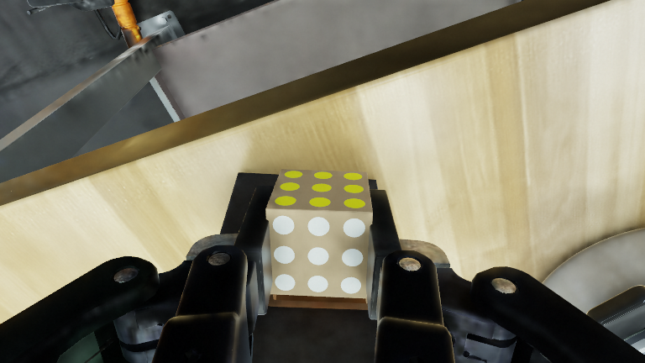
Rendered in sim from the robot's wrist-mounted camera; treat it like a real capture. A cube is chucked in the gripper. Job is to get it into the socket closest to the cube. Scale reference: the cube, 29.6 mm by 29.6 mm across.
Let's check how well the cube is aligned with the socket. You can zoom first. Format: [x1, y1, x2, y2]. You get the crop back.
[190, 73, 480, 363]
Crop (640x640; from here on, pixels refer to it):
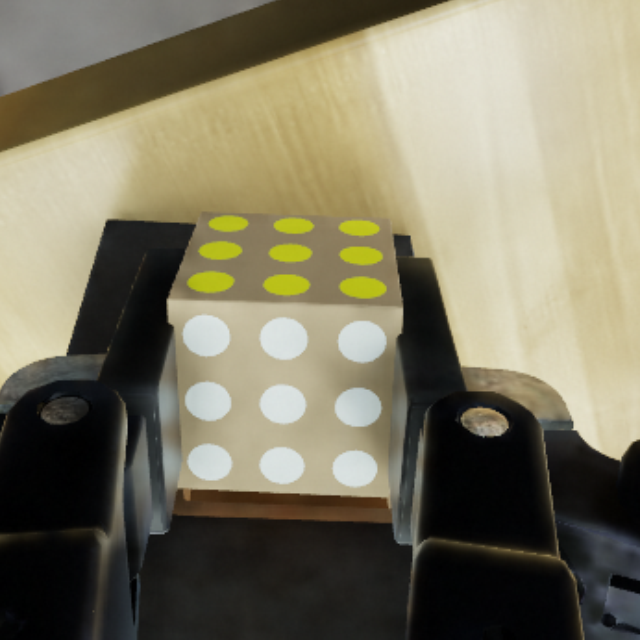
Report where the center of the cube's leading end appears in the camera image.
[287, 430]
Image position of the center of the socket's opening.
[297, 419]
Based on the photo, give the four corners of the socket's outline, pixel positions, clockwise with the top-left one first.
[199, 345], [389, 354], [415, 509], [182, 501]
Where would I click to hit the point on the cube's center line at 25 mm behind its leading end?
[289, 282]
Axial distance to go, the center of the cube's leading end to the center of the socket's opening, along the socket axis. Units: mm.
6.2 mm
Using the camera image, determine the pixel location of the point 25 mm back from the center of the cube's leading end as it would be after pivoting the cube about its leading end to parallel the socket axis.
[300, 300]
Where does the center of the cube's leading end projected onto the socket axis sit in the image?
[300, 392]
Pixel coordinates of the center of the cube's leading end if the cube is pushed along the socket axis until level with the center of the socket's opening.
[284, 458]
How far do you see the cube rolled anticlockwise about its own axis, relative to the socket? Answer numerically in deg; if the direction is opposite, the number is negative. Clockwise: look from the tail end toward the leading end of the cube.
-4
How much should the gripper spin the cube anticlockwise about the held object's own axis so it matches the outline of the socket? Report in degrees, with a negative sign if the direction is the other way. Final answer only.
4
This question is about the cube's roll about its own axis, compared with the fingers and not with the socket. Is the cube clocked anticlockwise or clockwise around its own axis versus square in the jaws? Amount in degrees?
Clockwise, 1°
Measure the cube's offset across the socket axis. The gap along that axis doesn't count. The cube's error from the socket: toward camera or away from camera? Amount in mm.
Toward camera, 8.5 mm.
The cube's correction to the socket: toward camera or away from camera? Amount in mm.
Away from camera, 8.5 mm.
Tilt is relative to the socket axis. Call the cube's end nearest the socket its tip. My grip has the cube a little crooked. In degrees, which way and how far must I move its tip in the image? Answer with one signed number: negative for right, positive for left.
4°
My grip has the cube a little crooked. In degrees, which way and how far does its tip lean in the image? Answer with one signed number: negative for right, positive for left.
-4°
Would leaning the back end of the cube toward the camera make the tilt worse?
No
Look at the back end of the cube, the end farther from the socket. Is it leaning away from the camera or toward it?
Away
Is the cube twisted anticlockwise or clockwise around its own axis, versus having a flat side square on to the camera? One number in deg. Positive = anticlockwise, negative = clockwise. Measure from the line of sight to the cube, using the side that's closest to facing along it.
-2
